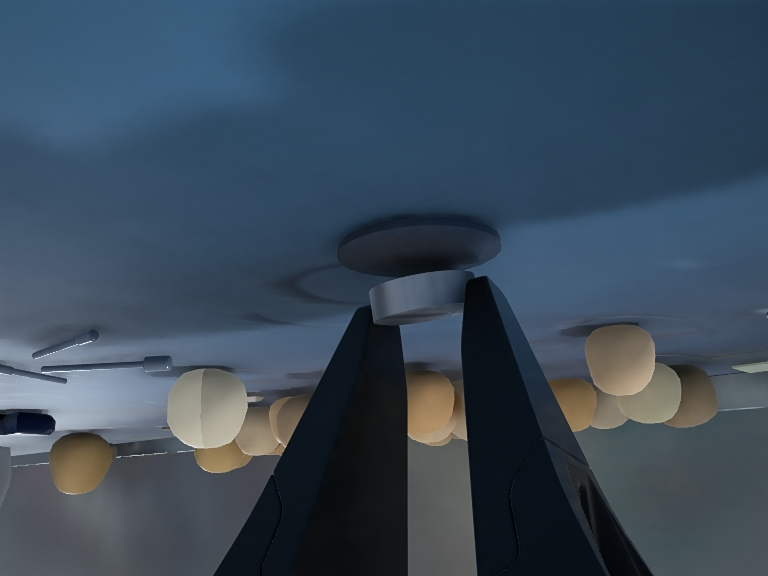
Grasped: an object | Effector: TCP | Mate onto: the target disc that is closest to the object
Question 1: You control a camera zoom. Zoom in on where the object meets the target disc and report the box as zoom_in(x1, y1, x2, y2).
zoom_in(210, 90, 540, 420)
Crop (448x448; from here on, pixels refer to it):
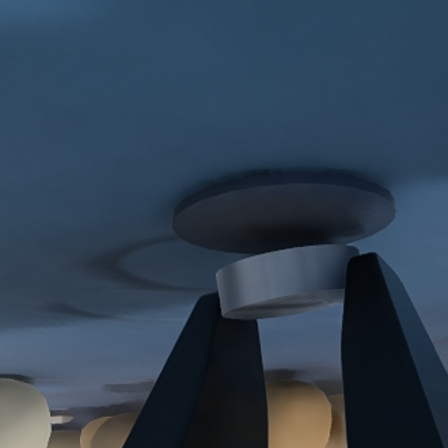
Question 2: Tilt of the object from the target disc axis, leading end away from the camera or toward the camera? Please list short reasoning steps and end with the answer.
If it were straight, the object would be seen about 75° from end-on
It's seen about 79° from end-on
Its tail end leans 79 - 75 = 4° away from the camera, so its leading end points toward the camera
Answer: Toward
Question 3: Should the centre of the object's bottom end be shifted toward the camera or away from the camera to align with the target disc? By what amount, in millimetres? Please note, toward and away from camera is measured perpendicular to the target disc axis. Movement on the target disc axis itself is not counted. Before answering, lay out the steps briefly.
Leading end at (287, 263), target disc at (283, 223)
Gap along the axis ≈ 4.3 mm
Pushed straight on, it lands at (285, 234)
Its miss has a component of 10.5 px away from the camera
Scale that way ≈ 2.22 px/mm
Offset = 10.5 / 2.22 = 4.7 mm
Answer: 4.7 mm toward
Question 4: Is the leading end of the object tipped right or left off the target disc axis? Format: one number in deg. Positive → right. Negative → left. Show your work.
Leading end at (287, 263)
10 mm back along its center line: (299, 334)
If it were straight, that would be at (291, 334)
The difference has a component of 7.7 px right
At about 7.38 px/mm, that's 7.7 / 7.38 = 1.0 mm
Its tail end leans asin(1.0 / 10) = 6° that way, so its leading end points left
Answer: -6
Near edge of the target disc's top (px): (280, 184)
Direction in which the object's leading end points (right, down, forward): [-0.16, -0.97, 0.19]
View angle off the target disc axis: 72°
